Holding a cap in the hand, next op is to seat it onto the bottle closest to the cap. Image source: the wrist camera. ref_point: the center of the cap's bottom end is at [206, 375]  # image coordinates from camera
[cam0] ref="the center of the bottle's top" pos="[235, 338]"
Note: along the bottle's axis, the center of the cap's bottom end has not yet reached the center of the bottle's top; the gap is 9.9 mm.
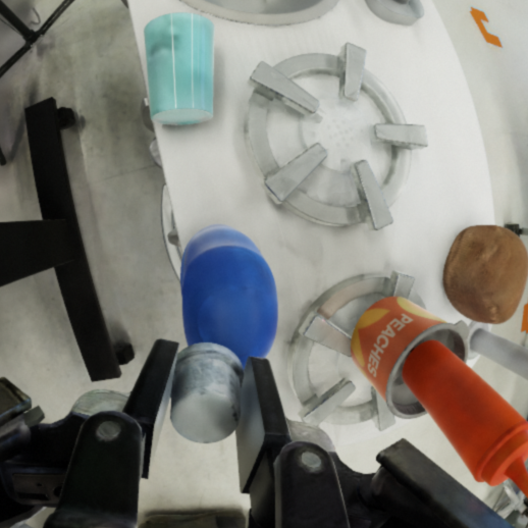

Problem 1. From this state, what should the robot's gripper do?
Shift the cap 11.9 mm right and 8.3 mm closer to the camera. Then guide it straight on.

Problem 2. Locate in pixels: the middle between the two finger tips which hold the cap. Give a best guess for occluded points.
[208, 374]

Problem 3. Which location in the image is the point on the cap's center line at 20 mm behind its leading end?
[205, 410]

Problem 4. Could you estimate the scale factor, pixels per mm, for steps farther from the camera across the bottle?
2.6

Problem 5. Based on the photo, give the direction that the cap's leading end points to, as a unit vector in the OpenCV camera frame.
[0.02, -0.23, 0.97]

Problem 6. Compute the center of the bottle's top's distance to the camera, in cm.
11.3 cm

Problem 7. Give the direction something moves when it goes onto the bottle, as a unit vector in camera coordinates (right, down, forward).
[-0.01, -0.20, 0.98]

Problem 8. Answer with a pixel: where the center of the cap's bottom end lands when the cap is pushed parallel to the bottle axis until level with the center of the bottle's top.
[205, 363]
